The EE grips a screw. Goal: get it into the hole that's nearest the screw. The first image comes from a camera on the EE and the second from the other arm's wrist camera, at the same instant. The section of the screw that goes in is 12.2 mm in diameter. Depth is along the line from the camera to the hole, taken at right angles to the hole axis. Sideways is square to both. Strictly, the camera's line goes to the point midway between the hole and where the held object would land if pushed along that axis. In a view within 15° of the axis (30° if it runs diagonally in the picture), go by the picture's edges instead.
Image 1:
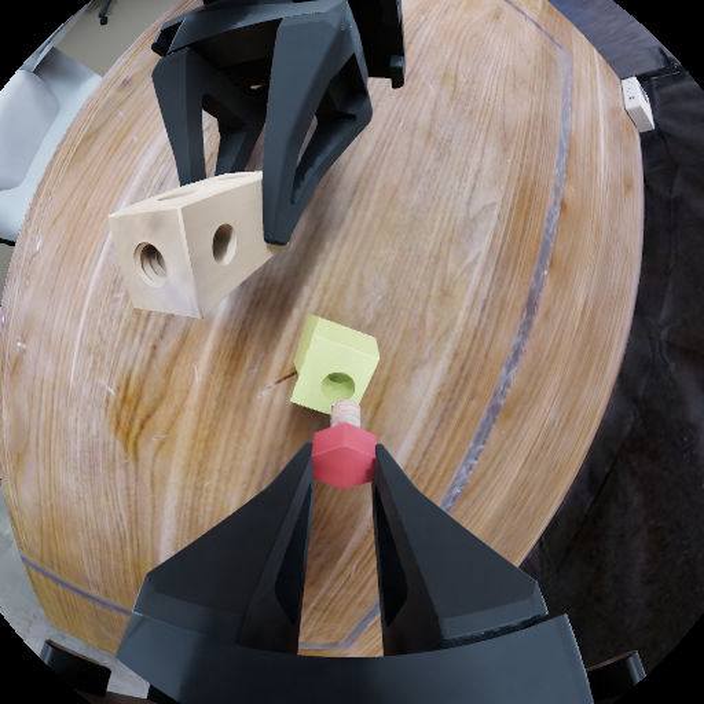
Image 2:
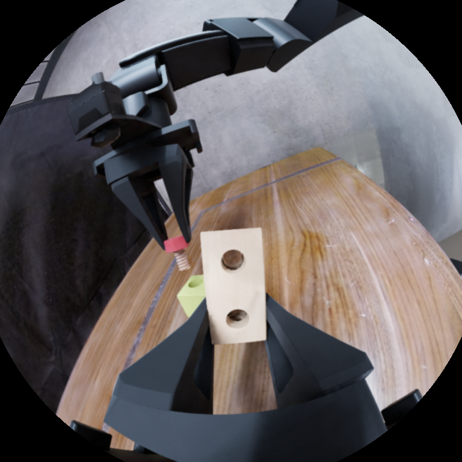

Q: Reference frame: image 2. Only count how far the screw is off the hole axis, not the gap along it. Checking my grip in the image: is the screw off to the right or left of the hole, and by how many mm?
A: Left, 3.9 mm
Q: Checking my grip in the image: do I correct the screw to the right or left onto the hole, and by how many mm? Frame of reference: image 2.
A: Right, 3.9 mm
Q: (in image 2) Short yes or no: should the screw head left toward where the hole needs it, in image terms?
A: No
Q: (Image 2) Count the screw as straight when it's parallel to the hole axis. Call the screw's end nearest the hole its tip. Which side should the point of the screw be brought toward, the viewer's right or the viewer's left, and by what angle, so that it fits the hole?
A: The viewer's right, 2°
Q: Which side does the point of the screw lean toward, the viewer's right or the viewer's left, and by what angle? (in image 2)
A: The viewer's left, 2°
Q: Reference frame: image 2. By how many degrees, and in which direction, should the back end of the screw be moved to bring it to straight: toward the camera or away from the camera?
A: 8°, toward the camera
